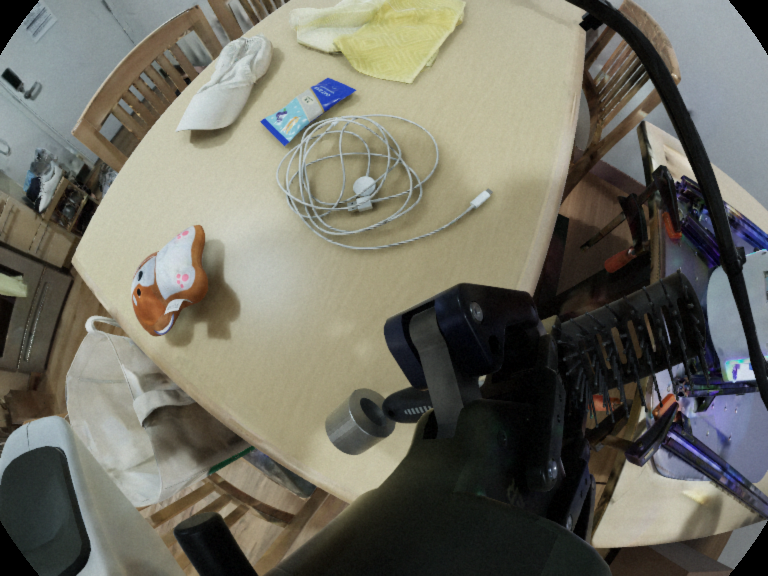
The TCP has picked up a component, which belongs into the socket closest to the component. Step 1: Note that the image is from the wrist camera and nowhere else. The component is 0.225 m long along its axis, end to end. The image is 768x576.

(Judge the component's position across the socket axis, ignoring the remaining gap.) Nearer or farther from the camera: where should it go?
nearer

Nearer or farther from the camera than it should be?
farther

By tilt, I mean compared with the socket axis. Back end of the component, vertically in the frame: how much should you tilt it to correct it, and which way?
19°, up

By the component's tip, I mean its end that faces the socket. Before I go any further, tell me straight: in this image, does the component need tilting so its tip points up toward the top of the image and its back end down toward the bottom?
No

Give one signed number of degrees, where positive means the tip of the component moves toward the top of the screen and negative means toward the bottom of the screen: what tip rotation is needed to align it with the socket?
-19

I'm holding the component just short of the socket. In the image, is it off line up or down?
down

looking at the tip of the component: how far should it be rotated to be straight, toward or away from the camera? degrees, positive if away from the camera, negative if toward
-8°
